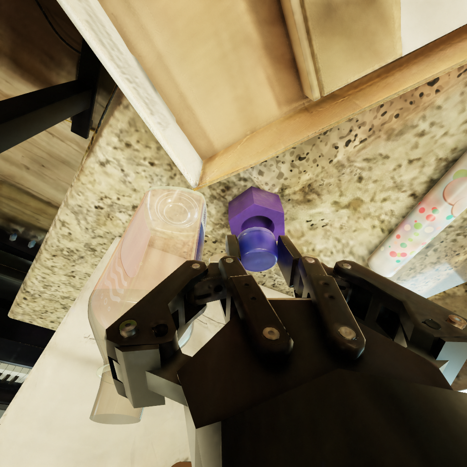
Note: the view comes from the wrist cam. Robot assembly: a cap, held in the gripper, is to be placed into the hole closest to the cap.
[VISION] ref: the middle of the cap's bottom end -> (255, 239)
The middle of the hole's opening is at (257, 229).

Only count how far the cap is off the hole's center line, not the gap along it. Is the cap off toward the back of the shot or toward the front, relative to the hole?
Toward the front

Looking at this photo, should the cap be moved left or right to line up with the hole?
It should be moved right.

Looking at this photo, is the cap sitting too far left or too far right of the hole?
It's sitting too far left.

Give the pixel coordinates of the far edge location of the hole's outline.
(259, 241)

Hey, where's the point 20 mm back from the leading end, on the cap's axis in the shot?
(258, 260)

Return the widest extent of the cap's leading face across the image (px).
38 px

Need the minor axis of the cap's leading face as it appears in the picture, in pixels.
25 px

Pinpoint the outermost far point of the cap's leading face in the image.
(257, 250)

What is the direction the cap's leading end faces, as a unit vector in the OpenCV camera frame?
[-0.04, -0.74, 0.68]

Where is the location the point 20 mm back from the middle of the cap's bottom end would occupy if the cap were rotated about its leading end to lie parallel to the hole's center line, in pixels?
(257, 258)

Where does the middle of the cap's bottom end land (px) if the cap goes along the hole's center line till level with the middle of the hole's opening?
(251, 212)
